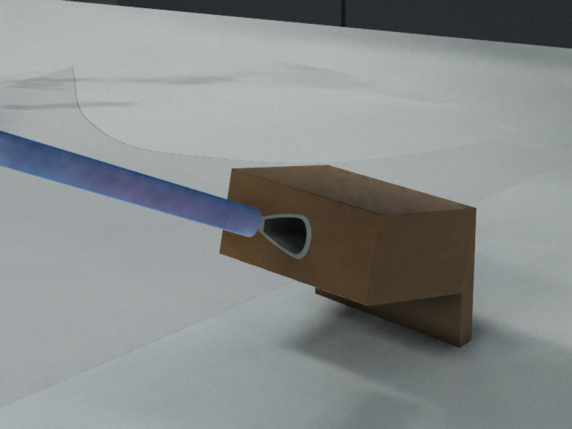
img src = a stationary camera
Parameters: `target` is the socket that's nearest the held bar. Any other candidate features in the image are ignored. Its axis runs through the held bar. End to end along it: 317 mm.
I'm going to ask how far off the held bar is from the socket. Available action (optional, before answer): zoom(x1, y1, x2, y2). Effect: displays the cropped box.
zoom(140, 110, 380, 350)
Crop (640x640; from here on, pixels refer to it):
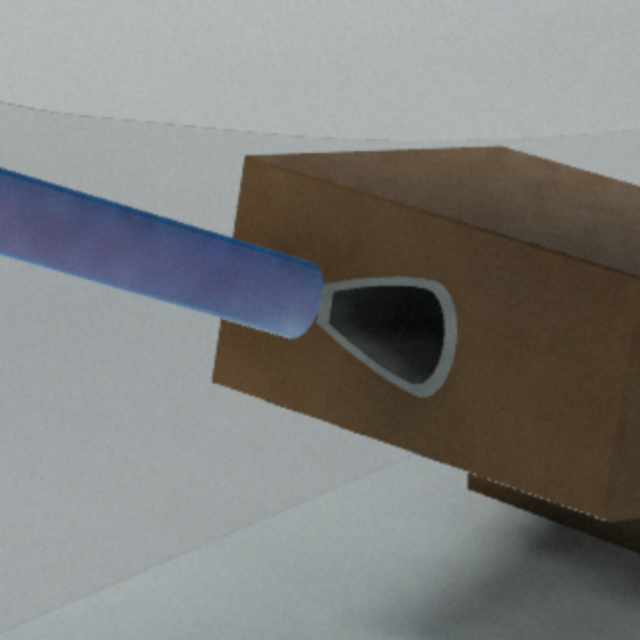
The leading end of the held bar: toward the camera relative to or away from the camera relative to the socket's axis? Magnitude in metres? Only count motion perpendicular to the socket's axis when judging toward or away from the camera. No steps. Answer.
0.002 m toward
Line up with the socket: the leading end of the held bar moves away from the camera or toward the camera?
Away
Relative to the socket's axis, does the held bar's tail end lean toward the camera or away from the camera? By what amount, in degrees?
2 degrees away
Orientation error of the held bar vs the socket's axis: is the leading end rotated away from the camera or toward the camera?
Toward
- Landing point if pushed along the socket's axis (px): [395, 282]
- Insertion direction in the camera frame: [0.66, -0.05, 0.75]
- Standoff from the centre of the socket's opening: 0.017 m
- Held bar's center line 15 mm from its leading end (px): [163, 258]
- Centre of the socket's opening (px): [386, 325]
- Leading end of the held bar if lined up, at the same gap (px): [266, 335]
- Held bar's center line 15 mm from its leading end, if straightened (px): [166, 298]
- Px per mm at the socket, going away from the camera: 7.6
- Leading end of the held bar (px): [275, 290]
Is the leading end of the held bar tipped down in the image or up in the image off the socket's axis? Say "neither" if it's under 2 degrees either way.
Down
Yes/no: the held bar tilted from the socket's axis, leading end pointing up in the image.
No
